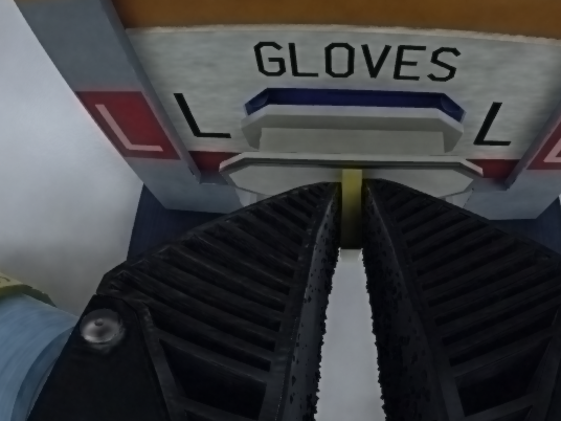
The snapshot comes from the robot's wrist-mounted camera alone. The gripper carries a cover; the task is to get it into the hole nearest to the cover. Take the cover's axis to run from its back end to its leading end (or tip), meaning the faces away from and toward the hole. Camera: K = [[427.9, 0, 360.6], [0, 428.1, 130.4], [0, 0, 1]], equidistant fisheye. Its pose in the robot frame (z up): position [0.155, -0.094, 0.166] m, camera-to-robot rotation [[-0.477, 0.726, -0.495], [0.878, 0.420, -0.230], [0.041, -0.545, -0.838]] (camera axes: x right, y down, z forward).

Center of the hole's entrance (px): (353, 120)
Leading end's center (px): (351, 130)
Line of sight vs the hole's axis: 55 deg
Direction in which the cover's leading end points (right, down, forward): [0.01, -0.91, 0.42]
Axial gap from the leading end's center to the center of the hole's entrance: 9.8 mm
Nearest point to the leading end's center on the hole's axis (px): (353, 152)
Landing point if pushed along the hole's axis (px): (352, 97)
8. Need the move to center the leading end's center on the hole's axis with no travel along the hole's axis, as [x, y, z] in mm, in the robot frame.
[-0.2, 0.5, -9.9]
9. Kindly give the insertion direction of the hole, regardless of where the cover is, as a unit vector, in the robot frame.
[-0.88, -0.47, 0.00]
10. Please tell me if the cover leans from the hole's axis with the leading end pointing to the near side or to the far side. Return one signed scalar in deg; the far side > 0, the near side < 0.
-8
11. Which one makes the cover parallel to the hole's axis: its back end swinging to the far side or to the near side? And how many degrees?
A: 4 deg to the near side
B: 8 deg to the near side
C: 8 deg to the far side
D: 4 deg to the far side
B
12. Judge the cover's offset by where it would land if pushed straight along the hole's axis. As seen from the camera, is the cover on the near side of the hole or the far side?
near
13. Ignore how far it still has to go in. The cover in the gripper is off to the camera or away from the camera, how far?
To the camera, 9.9 mm.
